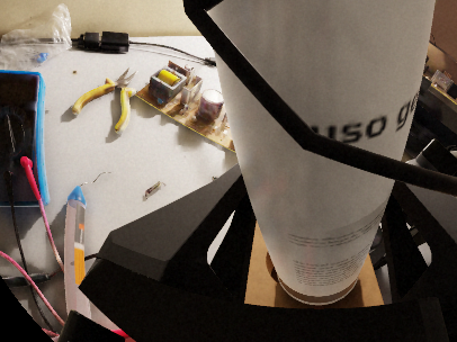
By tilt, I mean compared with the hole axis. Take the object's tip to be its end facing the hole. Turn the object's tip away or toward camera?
toward

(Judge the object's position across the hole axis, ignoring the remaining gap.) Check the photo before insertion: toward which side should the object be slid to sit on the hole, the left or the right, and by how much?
The left, 8.4 mm

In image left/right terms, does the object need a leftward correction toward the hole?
Yes

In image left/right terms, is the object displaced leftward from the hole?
No

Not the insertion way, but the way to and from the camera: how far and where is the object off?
10.5 mm too close to the camera
